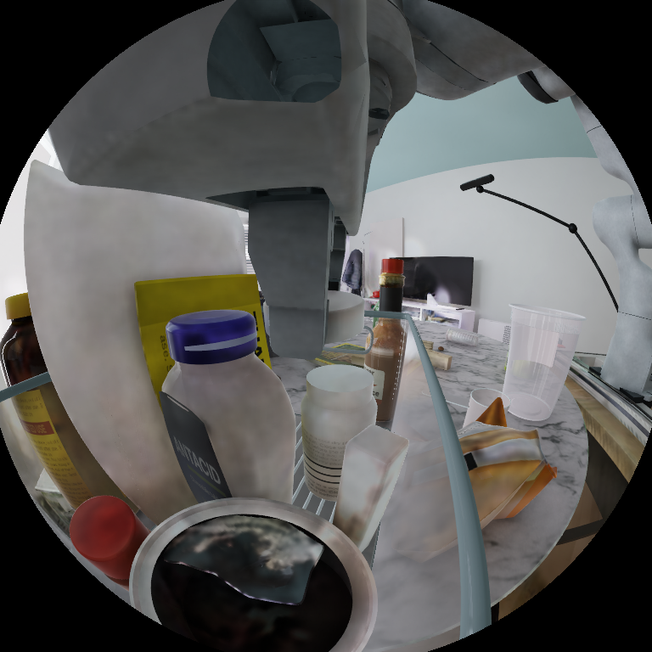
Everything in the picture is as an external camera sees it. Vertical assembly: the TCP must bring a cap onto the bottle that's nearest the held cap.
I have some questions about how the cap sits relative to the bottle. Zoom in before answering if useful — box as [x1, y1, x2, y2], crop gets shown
[160, 270, 410, 520]
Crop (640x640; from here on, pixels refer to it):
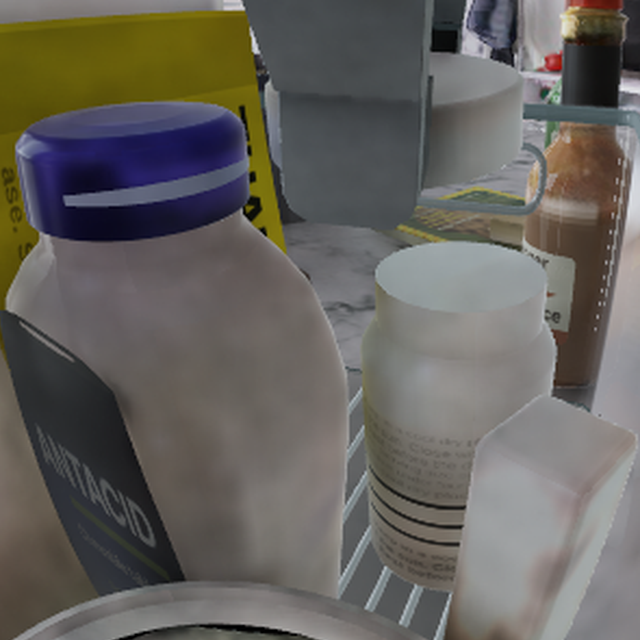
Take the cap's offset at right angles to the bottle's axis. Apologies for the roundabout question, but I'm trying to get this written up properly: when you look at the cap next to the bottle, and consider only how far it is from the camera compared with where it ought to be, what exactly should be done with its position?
Move it farther from the camera
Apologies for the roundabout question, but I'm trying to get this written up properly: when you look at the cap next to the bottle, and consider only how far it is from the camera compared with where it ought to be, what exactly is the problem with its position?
It's too close to the camera
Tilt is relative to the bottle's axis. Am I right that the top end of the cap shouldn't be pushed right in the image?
No
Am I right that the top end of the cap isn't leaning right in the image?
Yes
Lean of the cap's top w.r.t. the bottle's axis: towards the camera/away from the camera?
Towards
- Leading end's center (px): (396, 141)
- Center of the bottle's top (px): (461, 272)
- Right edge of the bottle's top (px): (546, 272)
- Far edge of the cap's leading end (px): (402, 107)
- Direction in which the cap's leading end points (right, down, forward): [0.02, 0.94, 0.33]
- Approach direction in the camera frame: [-0.01, 0.98, 0.20]
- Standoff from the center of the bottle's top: 35.7 mm
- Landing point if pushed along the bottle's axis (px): (396, 312)
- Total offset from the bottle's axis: 25.4 mm
